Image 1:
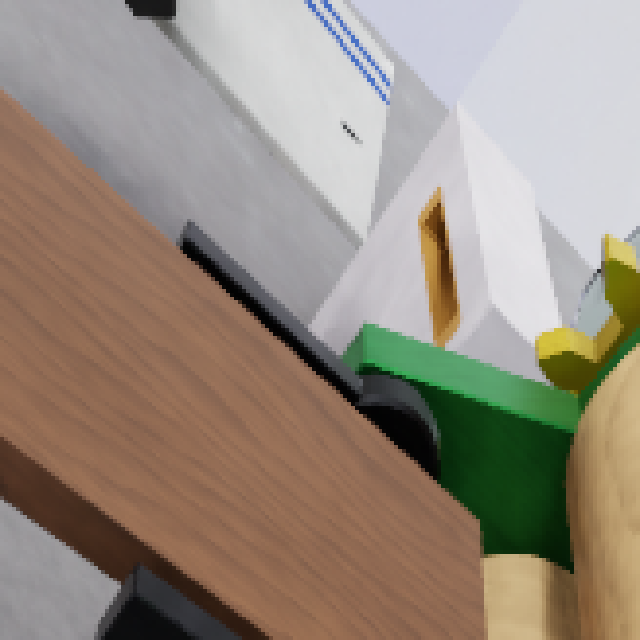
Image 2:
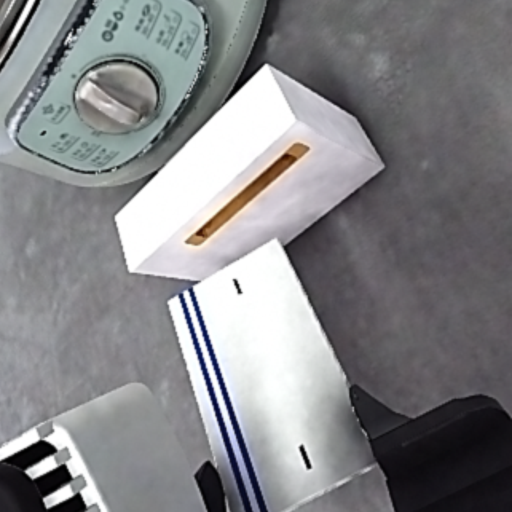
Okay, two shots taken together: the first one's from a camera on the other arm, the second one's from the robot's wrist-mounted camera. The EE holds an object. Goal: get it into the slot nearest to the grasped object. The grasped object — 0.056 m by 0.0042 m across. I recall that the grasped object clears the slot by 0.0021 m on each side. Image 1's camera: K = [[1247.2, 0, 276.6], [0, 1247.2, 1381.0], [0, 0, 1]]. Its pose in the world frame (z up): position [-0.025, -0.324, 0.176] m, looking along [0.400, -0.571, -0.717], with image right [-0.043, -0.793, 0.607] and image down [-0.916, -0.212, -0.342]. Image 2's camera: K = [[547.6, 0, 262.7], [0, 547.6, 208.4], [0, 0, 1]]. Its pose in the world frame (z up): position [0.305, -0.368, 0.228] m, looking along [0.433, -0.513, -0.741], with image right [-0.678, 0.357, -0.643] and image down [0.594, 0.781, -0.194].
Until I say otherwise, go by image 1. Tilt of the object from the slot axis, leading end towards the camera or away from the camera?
away
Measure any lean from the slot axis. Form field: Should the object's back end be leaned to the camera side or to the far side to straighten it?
The back end should be leaned 6.4° to the far side.
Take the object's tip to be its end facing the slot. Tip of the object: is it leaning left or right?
Left.
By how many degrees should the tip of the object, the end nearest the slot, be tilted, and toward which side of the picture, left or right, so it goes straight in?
3.5° to the right
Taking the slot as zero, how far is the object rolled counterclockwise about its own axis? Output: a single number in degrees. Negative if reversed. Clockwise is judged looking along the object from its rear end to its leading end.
-21.5
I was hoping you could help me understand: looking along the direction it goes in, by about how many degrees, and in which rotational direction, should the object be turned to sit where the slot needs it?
21.5° counterclockwise
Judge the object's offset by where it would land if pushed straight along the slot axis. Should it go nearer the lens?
Yes
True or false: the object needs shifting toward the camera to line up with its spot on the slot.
True
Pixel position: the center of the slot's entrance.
(438, 267)
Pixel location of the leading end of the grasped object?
(376, 160)
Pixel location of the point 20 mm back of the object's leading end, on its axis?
(327, 101)
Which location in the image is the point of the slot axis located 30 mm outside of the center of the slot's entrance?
(360, 187)
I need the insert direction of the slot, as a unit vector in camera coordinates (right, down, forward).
[0.79, 0.23, 0.56]
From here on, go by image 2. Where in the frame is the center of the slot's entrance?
(243, 198)
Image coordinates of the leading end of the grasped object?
(222, 270)
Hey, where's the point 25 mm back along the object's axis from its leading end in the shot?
(241, 318)
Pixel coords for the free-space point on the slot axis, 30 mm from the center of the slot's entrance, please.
(267, 255)
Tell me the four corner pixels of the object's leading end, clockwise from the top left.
(168, 299), (274, 237), (278, 241), (173, 302)
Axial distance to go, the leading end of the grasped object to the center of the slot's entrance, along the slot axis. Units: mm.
22.8 mm
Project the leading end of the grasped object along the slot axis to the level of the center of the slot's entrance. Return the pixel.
(207, 228)
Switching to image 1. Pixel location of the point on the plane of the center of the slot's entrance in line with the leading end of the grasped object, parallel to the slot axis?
(434, 220)
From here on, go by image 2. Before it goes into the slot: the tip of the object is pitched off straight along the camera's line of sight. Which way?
Away from the lens
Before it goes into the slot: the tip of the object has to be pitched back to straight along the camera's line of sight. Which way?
Toward the lens
